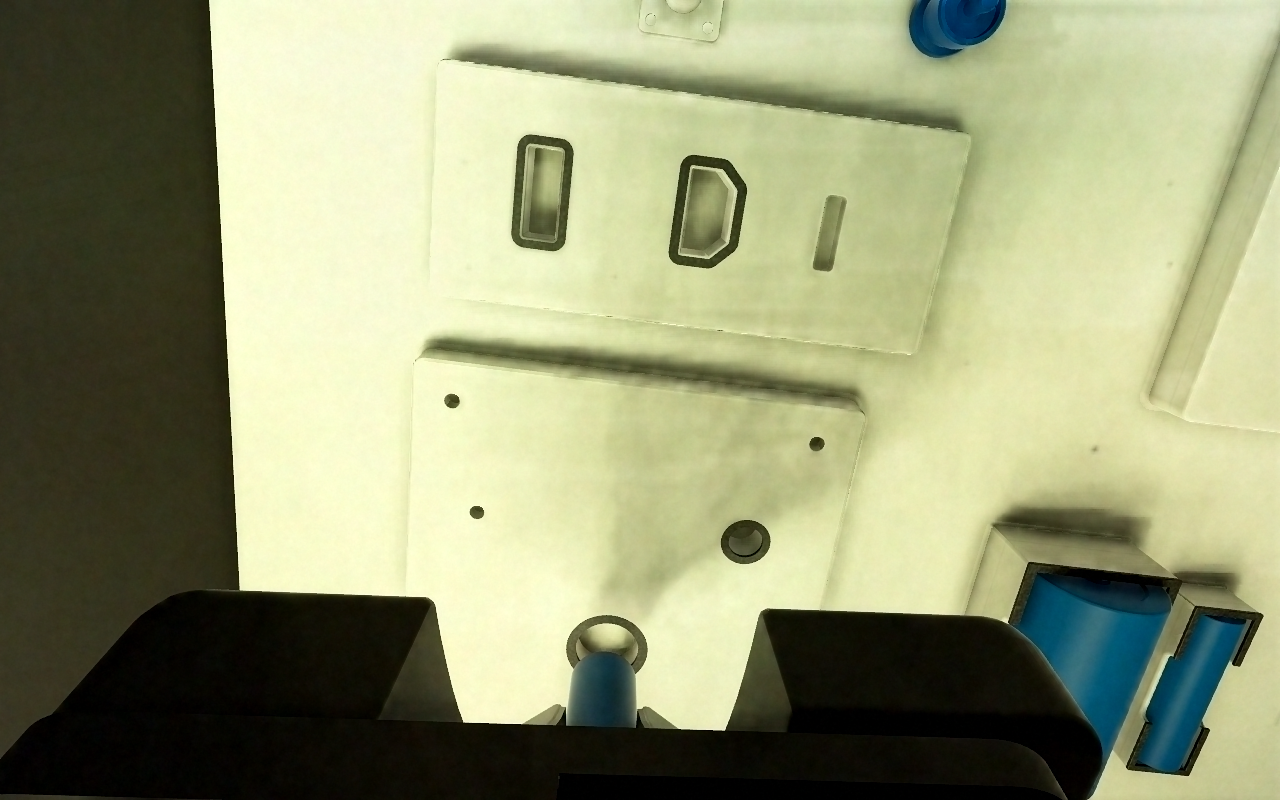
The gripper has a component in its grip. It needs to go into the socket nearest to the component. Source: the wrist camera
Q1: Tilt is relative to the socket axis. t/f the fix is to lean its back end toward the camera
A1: false

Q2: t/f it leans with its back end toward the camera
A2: true

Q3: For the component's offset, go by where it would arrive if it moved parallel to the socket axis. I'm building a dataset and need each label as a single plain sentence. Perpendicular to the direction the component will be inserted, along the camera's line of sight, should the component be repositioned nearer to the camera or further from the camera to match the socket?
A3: It should be repositioned further from the camera.

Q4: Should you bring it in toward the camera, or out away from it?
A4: Out away from it
